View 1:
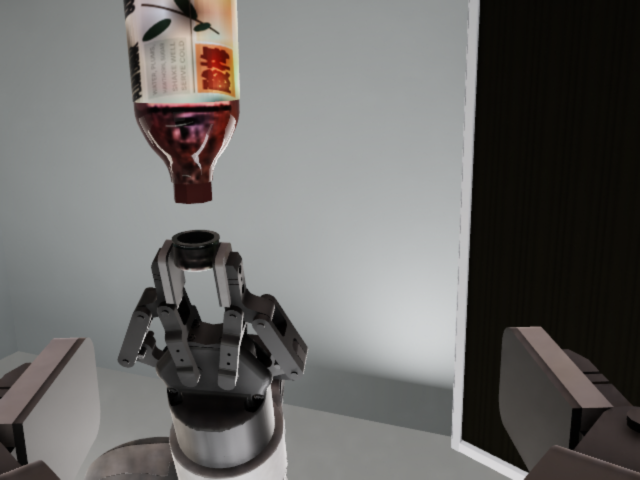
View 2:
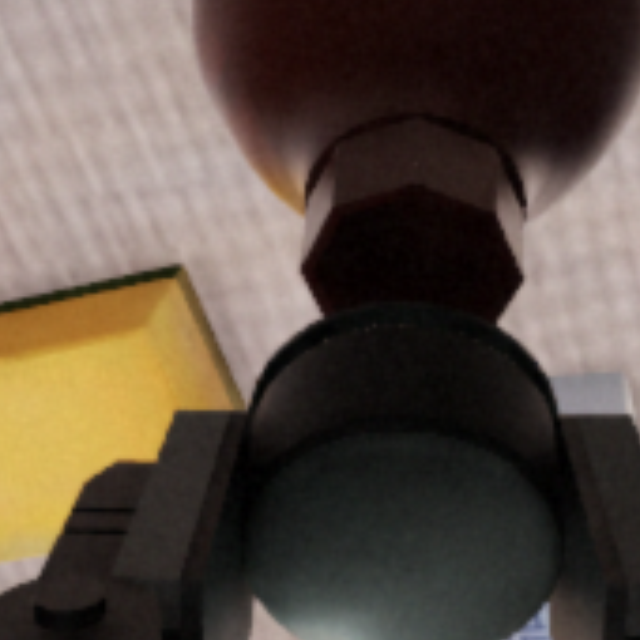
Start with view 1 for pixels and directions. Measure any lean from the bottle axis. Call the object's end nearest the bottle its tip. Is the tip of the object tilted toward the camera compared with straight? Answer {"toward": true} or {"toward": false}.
{"toward": true}
